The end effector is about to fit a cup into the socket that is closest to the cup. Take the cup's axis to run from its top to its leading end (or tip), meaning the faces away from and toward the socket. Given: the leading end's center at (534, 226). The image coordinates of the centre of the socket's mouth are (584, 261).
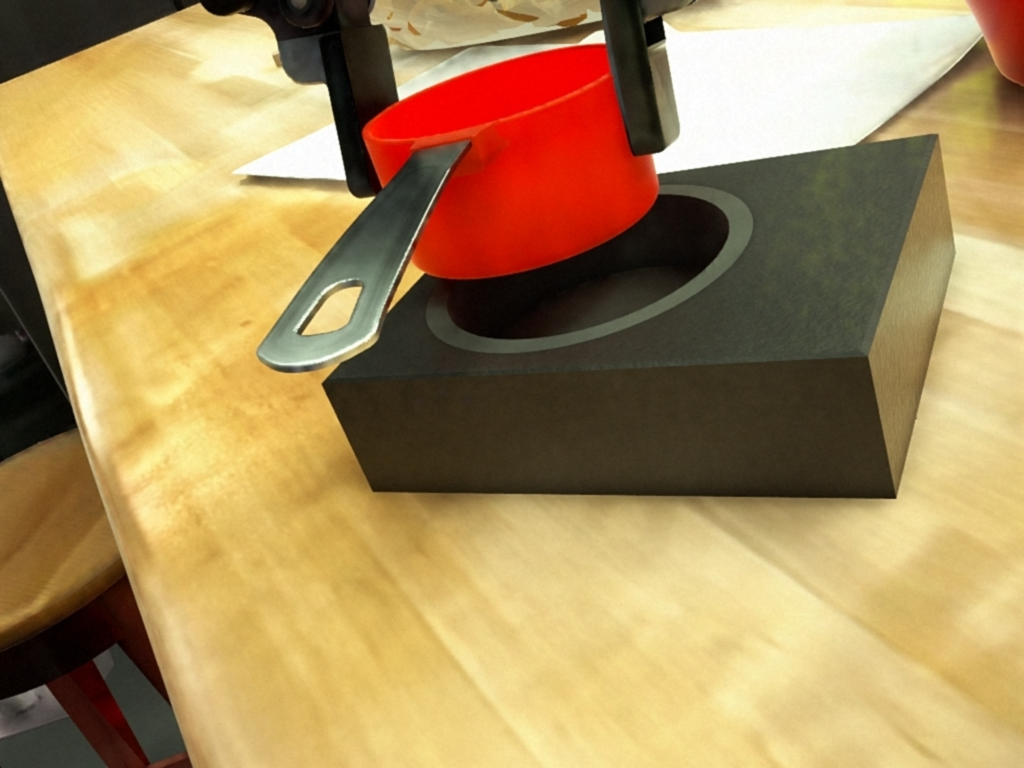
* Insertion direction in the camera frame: [0.31, 0.83, 0.47]

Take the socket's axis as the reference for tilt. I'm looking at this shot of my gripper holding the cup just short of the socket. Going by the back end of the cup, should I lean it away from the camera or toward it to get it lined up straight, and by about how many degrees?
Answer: Toward the camera, 3°
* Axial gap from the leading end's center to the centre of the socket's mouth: 6 mm
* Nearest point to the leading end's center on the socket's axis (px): (576, 237)
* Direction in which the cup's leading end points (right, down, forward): [0.28, 0.86, 0.43]

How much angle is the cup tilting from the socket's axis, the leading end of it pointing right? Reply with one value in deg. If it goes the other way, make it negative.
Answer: -2

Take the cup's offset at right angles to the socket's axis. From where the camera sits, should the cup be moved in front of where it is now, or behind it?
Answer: in front
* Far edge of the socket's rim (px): (566, 212)
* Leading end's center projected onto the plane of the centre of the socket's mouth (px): (542, 248)
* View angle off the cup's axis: 72°
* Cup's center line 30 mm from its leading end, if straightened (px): (493, 105)
